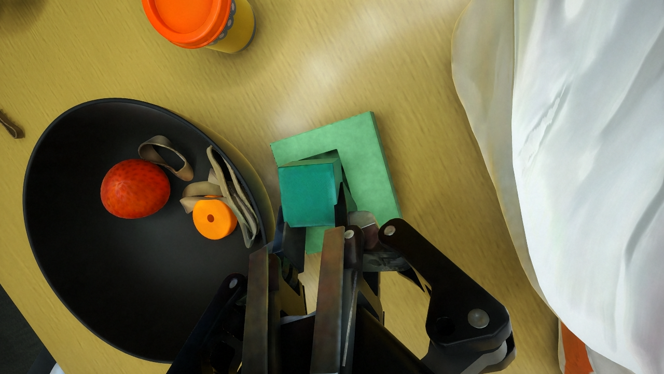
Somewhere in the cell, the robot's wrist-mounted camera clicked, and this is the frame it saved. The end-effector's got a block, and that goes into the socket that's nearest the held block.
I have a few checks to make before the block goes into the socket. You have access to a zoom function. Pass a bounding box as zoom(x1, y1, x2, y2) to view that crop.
zoom(260, 130, 400, 270)
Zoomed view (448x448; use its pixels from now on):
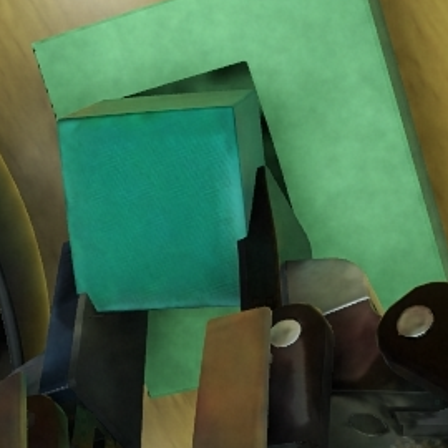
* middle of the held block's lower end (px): (187, 183)
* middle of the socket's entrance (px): (194, 173)
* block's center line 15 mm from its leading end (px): (166, 201)
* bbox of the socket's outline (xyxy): [88, 59, 303, 280]
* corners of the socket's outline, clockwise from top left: (88, 107), (248, 59), (303, 241), (145, 280)
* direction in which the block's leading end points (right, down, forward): [0.21, -0.22, 0.95]
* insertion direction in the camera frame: [0.20, -0.21, 0.96]
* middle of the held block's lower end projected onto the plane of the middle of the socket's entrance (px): (195, 176)
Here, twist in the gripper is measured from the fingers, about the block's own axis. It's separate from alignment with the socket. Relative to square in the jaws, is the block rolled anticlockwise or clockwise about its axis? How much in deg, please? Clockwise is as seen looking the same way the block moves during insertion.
18 degrees clockwise
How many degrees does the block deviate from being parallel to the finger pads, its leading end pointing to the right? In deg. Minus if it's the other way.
+2
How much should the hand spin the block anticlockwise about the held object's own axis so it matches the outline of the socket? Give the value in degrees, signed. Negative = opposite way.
+12
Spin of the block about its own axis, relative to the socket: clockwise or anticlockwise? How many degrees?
12 degrees clockwise
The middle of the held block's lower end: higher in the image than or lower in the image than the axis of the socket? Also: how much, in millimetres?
0.5 mm lower
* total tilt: 0 degrees
